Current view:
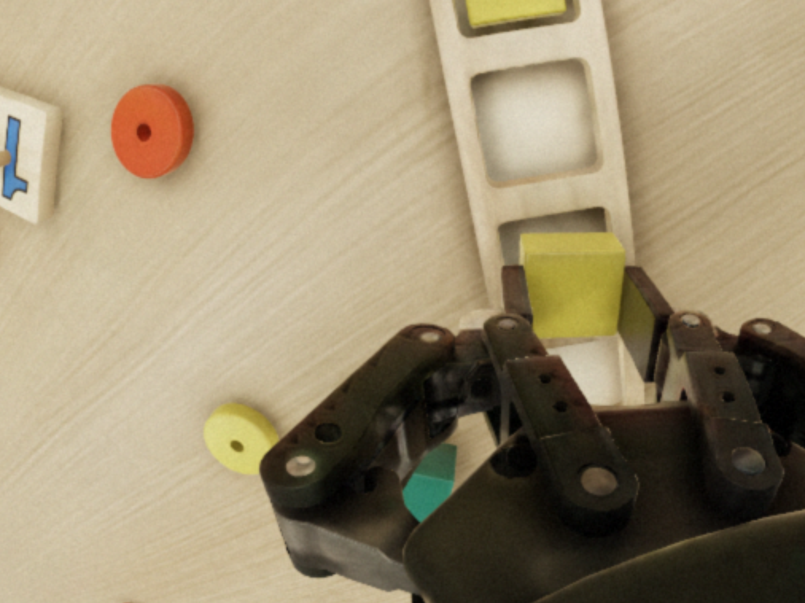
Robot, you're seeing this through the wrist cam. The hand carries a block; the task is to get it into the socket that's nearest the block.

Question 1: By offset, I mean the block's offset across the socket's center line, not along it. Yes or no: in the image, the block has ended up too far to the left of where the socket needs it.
No
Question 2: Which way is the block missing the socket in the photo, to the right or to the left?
It's missing it to the right.
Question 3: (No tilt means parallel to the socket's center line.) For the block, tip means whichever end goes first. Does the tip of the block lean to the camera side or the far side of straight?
It leans to the camera side, by 4°.
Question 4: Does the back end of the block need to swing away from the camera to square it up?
No
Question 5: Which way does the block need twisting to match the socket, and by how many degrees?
Counterclockwise, 10°
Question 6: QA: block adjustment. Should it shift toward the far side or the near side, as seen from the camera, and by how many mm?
Near side, 1.0 mm
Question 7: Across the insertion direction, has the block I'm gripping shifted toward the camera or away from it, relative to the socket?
It has shifted away from the camera.
